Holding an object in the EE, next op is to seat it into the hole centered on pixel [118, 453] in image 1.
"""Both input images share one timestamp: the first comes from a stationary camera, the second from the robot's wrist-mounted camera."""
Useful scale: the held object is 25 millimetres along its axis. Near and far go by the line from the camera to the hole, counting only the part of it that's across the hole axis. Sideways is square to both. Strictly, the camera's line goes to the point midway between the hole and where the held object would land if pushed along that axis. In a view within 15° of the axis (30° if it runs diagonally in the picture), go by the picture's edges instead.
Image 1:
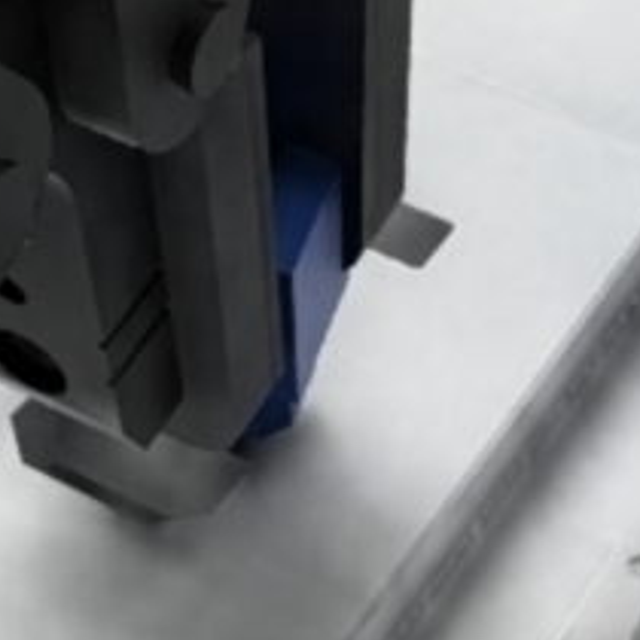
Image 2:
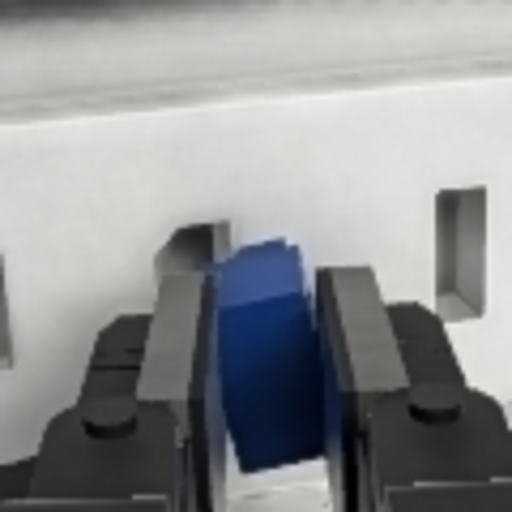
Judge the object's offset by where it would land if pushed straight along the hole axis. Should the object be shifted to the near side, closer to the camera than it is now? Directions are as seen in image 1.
Yes
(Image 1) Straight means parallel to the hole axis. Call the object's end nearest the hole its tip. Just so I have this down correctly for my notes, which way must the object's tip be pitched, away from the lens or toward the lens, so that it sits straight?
Toward
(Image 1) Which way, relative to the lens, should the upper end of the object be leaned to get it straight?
Away from the lens
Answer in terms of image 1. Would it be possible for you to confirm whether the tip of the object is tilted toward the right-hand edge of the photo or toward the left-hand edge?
It is tilted toward the right-hand edge.
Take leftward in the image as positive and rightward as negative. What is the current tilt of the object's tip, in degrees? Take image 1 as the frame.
-7.0°
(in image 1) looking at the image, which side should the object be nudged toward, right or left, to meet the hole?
left
